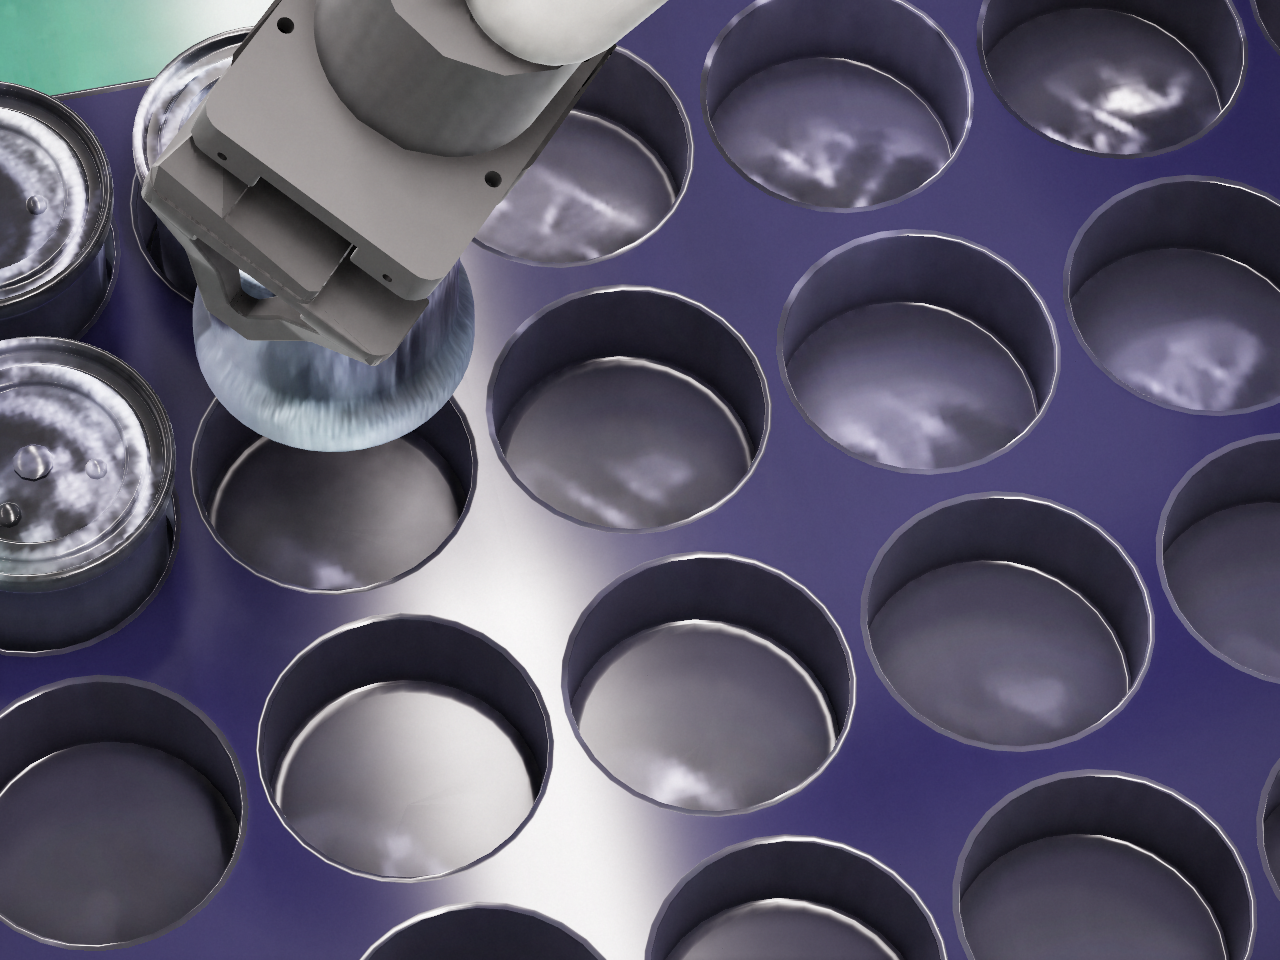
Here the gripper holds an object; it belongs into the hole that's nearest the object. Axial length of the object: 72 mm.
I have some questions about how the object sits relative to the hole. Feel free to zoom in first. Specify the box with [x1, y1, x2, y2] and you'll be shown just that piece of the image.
[20, 160, 680, 820]
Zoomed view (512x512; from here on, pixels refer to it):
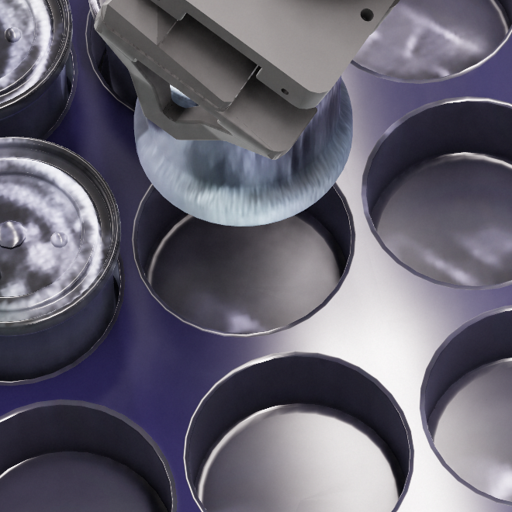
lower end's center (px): (244, 134)
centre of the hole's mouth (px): (244, 237)
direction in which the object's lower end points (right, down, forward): [-0.03, 0.50, 0.86]
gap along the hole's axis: 51 mm
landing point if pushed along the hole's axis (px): (247, 214)
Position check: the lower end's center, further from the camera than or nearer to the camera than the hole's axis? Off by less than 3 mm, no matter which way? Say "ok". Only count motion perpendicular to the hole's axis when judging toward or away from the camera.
further
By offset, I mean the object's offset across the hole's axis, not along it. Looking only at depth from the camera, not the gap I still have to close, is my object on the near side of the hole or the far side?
It's on the far side.
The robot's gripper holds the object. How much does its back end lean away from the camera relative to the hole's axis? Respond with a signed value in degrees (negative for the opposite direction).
0
